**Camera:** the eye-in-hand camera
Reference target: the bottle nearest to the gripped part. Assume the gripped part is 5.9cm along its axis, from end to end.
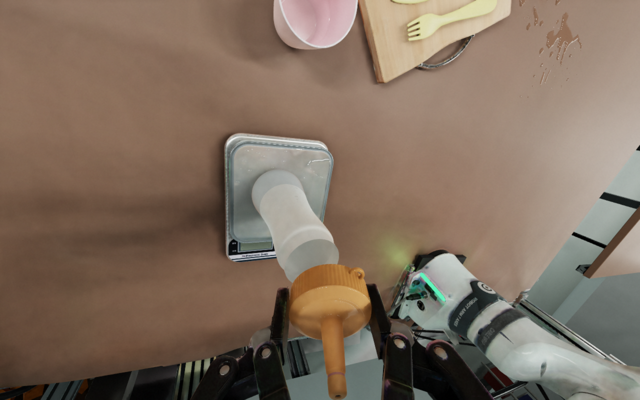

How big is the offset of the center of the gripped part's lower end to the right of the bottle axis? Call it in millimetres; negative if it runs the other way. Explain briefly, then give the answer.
Leading end at x=328, y=292, bottle at x=307, y=253
Gap along the axis ≈ 45.4 mm
Pushed straight on, it lands at x=308, y=252
Its miss has a component of 1.2 px to the right
Scale that way ≈ 1.16 px/mm
Offset = 1.2 / 1.16 = 1.0 mm
Answer: 1.0
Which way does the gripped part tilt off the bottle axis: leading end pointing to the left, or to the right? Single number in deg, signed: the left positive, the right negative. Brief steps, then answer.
Leading end at x=328, y=292
50 mm back along its center line: x=336, y=374
If it were straight, that would be at x=365, y=366
The difference has a component of 30.3 px to the left
At about 2.01 px/mm, that's 30.3 / 2.01 = 15.1 mm
Its tail end leans asin(15.1 / 50) = 18° that way, so its leading end points to the right
Answer: -18
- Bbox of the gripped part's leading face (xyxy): [290, 263, 366, 316]
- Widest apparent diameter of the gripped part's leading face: 76 px
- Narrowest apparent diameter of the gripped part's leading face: 53 px
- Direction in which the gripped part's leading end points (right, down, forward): [-0.04, -0.46, 0.89]
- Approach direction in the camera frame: [-0.35, -0.41, 0.84]
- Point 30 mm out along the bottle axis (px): x=319, y=277
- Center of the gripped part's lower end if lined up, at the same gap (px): x=327, y=293
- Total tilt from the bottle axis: 18°
